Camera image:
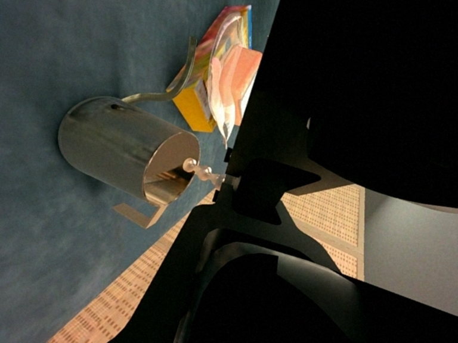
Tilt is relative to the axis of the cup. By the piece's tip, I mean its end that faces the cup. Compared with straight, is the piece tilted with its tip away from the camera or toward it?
It's tilted with its tip away from the camera.

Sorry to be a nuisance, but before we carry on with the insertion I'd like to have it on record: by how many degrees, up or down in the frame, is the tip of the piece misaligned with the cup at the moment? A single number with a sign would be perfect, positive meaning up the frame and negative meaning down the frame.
+3°

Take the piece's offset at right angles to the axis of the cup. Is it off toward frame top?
Yes

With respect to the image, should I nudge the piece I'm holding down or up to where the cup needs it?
down

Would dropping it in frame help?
Yes
